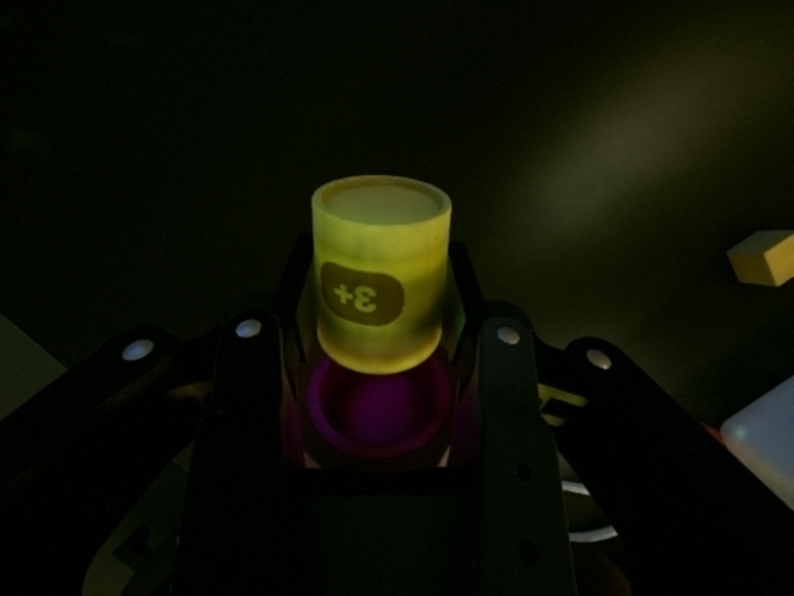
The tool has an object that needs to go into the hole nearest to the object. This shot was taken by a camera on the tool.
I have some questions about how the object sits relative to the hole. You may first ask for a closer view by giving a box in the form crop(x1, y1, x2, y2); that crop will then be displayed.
crop(190, 120, 580, 510)
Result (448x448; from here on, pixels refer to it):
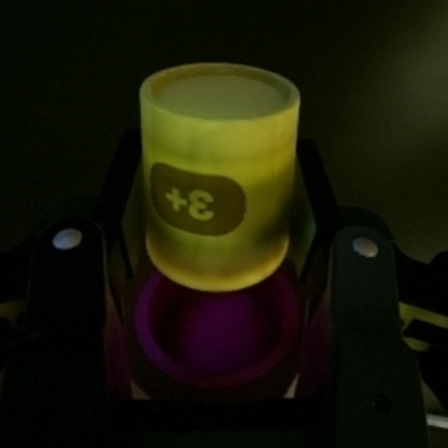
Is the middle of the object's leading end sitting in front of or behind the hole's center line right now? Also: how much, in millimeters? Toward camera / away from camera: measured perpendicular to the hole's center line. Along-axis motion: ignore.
8 mm behind
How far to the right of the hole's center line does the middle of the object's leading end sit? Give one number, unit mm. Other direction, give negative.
0
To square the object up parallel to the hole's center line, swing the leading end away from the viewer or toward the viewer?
toward
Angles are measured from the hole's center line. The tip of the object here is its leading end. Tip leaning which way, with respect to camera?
Away from the camera.
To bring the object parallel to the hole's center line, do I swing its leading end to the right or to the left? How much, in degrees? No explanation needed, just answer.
1° right
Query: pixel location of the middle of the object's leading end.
(218, 232)
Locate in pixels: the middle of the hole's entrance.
(218, 304)
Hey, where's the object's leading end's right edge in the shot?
(287, 233)
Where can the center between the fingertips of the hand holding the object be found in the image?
(220, 157)
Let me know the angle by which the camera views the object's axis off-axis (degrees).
46
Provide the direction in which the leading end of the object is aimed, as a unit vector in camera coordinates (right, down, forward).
[-0.05, 0.77, 0.63]
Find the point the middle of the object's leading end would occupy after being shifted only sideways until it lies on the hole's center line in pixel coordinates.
(217, 248)
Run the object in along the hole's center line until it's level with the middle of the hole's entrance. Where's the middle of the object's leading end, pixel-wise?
(218, 287)
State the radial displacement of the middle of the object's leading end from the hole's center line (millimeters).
8
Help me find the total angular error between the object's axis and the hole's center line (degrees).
3
